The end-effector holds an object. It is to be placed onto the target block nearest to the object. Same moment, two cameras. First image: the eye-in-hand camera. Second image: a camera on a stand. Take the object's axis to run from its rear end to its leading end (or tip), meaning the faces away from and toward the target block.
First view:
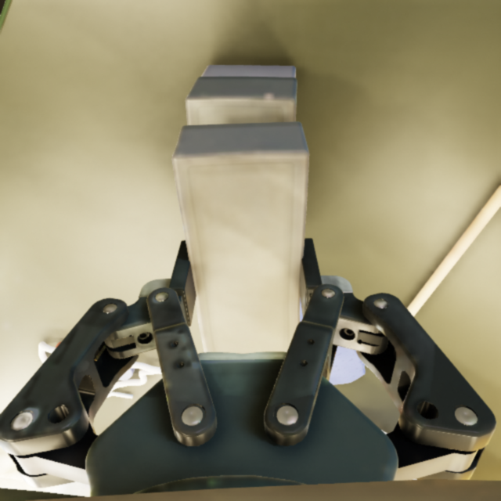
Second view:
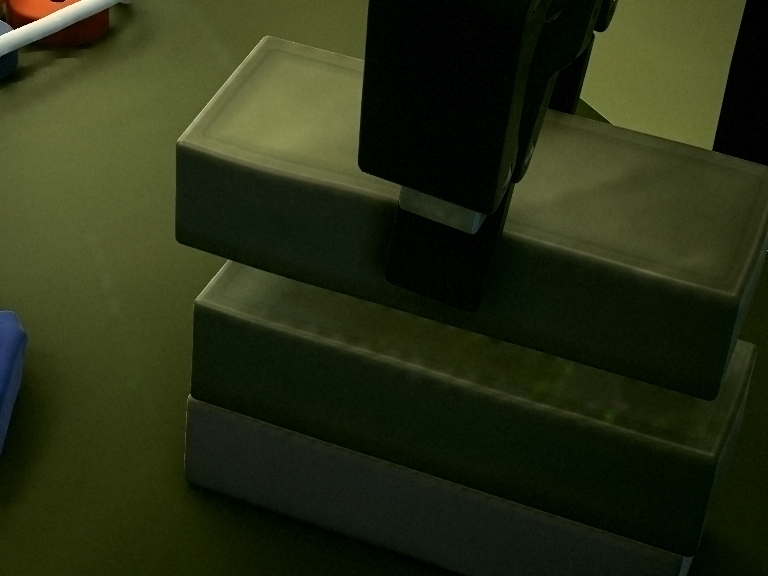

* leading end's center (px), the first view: (247, 241)
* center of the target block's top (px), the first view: (243, 214)
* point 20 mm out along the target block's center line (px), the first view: (239, 237)
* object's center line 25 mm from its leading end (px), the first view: (247, 275)
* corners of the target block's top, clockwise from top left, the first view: (182, 96), (296, 97), (287, 299), (208, 294)
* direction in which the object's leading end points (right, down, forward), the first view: [-0.01, -0.63, 0.77]
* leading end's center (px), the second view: (470, 259)
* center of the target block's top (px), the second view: (479, 322)
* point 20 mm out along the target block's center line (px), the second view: (490, 250)
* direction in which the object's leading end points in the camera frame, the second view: [-0.06, 0.77, 0.64]
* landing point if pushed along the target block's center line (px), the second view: (460, 325)
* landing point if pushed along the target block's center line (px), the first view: (250, 220)
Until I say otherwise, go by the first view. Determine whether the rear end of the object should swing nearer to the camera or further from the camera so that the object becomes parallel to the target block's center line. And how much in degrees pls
further, 2°
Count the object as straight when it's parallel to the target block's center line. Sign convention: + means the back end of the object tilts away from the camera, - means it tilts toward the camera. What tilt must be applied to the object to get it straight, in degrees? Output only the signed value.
+2
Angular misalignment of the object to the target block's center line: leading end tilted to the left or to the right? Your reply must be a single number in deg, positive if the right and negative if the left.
-6
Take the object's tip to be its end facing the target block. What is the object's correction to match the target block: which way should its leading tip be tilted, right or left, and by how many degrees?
Right, 6 degrees
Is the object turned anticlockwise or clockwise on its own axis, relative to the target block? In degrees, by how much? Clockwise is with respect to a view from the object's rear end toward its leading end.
anticlockwise, 1°
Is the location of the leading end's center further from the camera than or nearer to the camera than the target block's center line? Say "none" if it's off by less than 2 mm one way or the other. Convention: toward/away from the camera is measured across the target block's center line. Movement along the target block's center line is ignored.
further
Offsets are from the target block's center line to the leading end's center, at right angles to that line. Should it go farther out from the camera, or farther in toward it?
Farther in toward the camera, 2.7 mm.
